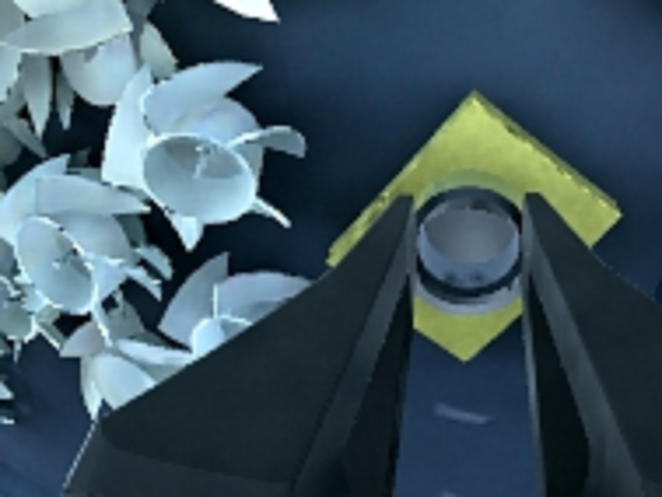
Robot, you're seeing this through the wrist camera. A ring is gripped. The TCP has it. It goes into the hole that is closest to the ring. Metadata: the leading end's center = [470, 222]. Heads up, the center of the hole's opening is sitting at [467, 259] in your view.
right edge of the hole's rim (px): [524, 264]
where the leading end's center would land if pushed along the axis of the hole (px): [471, 211]
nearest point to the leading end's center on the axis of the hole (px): [465, 272]
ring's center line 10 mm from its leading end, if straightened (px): [467, 244]

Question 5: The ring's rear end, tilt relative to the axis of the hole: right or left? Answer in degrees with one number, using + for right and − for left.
1

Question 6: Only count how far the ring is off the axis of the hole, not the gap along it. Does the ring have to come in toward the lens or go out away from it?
out

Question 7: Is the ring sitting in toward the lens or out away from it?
in
